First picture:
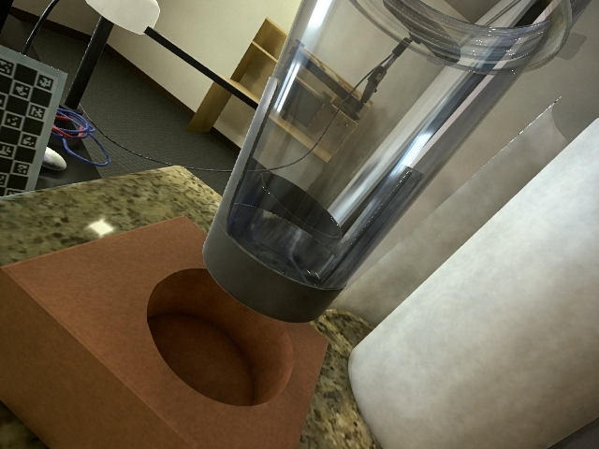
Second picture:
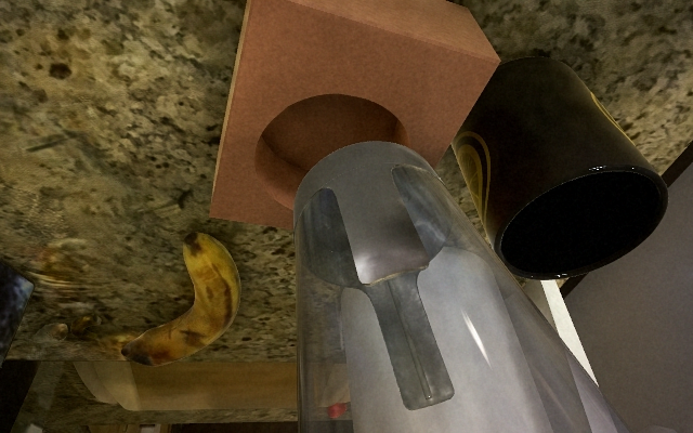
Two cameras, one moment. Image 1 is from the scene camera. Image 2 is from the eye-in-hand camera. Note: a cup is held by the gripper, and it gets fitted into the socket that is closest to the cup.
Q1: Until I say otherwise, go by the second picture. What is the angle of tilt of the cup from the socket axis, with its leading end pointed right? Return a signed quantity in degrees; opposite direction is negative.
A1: -6
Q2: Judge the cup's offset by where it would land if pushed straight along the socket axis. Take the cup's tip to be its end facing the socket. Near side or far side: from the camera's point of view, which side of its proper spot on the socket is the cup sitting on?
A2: Far side
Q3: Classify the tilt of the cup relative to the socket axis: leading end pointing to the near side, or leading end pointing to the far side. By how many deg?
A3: 6 degrees to the far side
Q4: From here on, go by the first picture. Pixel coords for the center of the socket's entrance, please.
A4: (228,326)
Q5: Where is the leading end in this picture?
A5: (264,277)
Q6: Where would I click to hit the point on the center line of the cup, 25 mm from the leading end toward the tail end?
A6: (288,237)
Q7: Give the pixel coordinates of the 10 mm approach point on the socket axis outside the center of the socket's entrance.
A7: (239,313)
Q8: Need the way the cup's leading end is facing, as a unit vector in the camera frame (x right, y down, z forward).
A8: [-0.50, 0.83, 0.26]
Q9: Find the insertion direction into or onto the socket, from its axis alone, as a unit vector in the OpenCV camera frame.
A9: [-0.60, 0.74, 0.31]
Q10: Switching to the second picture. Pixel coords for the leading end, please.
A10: (365,201)
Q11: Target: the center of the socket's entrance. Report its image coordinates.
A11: (333,163)
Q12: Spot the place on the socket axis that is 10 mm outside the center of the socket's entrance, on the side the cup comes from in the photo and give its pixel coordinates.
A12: (335,176)
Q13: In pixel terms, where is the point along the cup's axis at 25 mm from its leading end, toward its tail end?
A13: (377,236)
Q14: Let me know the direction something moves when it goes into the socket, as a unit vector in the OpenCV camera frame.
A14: [-0.10, -0.73, 0.68]
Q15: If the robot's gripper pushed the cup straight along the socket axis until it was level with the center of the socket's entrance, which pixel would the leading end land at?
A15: (358,164)
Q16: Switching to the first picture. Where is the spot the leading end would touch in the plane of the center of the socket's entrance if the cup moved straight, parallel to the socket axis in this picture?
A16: (236,311)
